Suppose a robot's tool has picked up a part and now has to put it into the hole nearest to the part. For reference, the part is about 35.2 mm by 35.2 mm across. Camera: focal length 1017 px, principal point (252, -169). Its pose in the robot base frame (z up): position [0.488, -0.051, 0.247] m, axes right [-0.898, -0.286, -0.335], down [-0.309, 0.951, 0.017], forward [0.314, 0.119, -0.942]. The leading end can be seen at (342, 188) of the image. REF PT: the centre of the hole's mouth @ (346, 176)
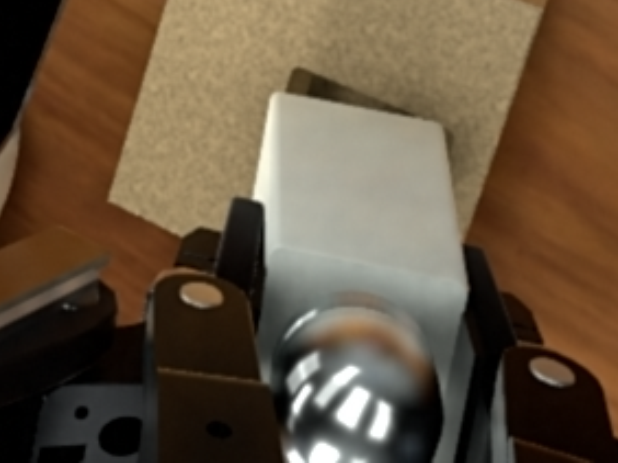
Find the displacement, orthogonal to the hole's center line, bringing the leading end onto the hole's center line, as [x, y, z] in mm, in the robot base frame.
[1.4, 2.6, 0.0]
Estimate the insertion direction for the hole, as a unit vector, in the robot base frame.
[0.00, 0.00, -1.00]
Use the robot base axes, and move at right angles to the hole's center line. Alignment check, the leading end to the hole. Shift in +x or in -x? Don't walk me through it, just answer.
+x
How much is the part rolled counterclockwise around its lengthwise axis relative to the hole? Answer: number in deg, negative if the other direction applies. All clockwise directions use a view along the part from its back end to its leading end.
7
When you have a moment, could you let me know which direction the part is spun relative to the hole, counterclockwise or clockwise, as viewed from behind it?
Counterclockwise
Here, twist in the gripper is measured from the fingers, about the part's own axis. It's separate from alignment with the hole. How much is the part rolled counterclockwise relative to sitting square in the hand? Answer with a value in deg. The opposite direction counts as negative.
1
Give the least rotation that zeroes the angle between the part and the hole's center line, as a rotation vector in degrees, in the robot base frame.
[-3, 16, 0]
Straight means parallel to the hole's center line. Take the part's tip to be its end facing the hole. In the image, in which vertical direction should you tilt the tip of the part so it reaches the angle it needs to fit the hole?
Down
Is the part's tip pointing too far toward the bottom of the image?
No
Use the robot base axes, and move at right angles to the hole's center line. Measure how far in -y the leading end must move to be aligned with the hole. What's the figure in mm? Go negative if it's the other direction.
-2.6
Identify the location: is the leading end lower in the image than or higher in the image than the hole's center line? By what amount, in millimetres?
2.1 mm higher
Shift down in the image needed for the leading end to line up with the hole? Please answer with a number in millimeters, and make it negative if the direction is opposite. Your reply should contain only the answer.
2.1
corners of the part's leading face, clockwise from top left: (272, 88), (443, 121), (412, 287), (242, 253)
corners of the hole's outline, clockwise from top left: (293, 63), (456, 132), (402, 293), (244, 218)
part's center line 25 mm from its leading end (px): (345, 245)
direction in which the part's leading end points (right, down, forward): [0.07, -0.06, 1.00]
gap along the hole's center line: 12.4 mm
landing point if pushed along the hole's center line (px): (356, 168)
